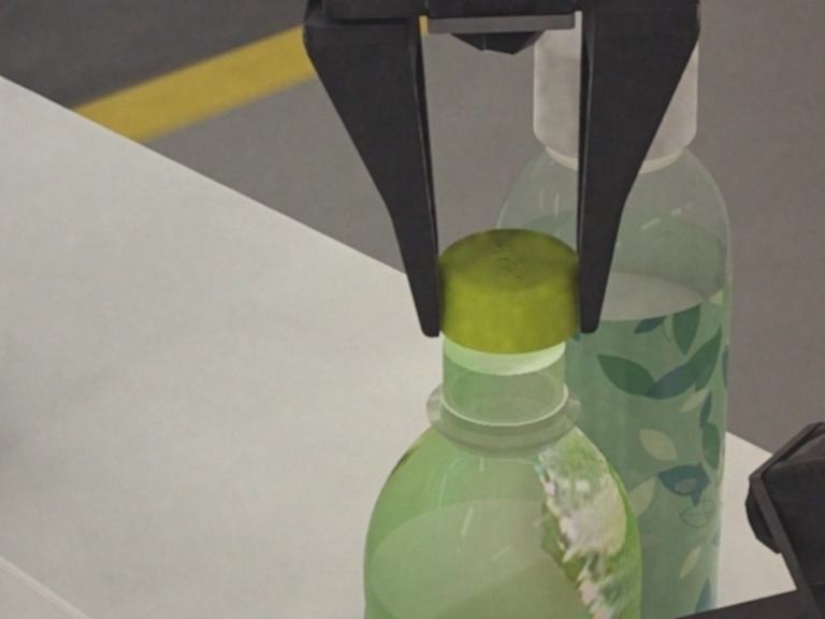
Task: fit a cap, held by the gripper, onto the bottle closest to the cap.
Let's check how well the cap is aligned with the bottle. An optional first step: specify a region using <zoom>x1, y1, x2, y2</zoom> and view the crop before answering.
<zoom>380, 200, 620, 440</zoom>
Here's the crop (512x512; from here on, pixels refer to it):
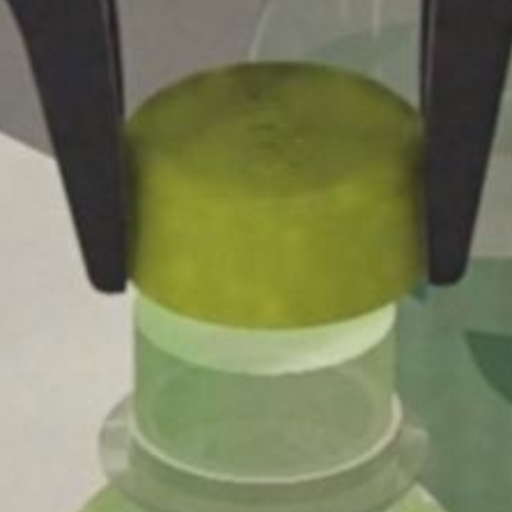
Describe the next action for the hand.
Shift the cap 1 mm left and 2 mm away from the camera. Then guide it straight on.
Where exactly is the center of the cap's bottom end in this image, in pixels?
(275, 251)
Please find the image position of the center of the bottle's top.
(263, 307)
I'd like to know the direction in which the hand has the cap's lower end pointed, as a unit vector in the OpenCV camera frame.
[0.03, 0.87, 0.49]
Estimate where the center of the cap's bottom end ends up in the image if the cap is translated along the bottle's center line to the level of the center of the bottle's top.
(275, 315)
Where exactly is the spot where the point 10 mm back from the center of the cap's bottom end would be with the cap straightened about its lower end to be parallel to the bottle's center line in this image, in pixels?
(275, 161)
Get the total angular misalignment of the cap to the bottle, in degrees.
1 degree
